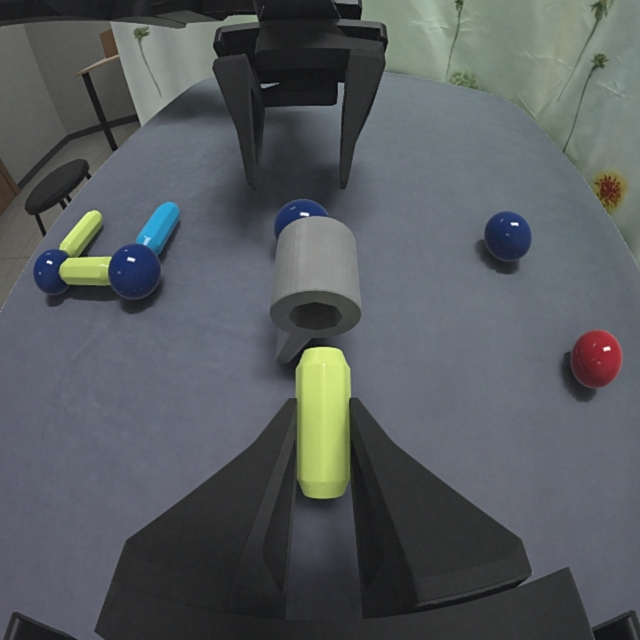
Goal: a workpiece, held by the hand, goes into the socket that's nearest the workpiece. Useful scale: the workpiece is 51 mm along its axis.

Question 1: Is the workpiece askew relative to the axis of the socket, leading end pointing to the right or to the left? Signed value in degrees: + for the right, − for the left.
-1

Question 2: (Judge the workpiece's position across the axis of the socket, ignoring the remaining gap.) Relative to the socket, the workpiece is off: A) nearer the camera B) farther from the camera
B

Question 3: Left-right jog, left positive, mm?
2.6 mm

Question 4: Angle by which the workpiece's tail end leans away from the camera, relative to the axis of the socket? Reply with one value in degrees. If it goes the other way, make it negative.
12

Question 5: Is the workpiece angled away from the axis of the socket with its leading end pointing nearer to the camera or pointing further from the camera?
Nearer
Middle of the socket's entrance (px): (315, 317)
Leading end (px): (322, 351)
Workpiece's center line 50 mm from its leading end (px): (323, 490)
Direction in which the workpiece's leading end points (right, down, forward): [-0.01, -0.95, 0.32]
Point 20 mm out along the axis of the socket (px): (315, 367)
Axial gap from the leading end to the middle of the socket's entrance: 0.0121 m
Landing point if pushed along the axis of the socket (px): (322, 322)
